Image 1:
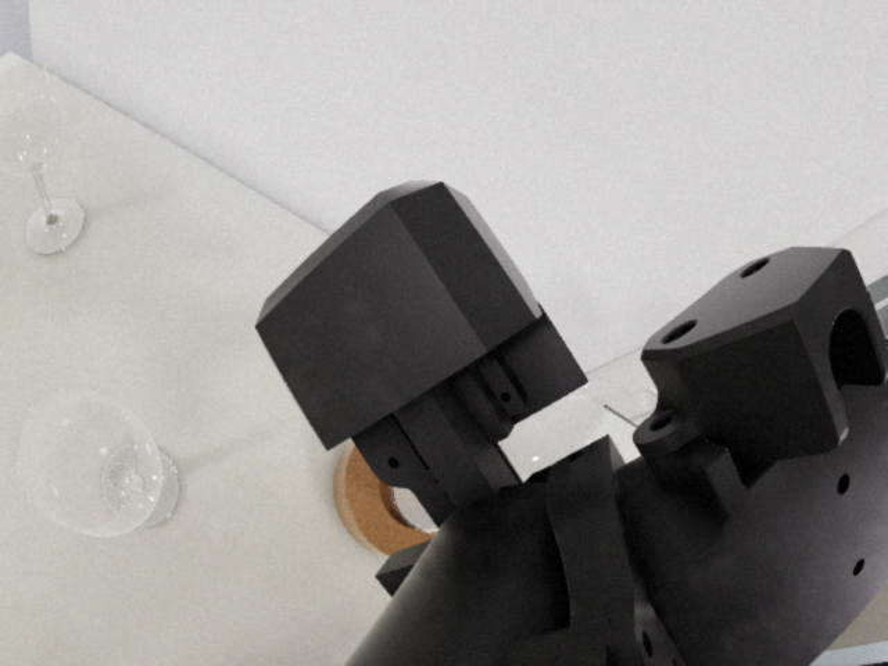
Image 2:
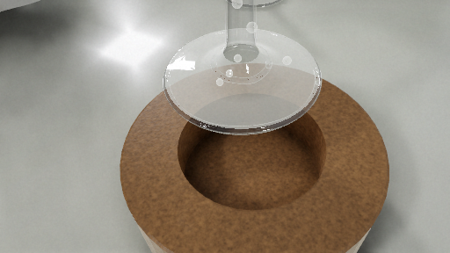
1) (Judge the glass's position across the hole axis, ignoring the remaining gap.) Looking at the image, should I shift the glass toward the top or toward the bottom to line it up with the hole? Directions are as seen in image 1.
Shift it toward the top of the image.

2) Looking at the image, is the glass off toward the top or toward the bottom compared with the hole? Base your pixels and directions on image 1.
It's off toward the bottom of the image.

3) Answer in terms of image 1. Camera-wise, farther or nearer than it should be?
Nearer

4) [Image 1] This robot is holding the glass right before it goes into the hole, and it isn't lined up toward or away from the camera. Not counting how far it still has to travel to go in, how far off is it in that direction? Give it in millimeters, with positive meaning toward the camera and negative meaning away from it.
+7.3 mm

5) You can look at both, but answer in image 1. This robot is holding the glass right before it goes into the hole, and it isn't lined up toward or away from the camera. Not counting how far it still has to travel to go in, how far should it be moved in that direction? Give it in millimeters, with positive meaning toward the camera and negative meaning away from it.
-7.3 mm
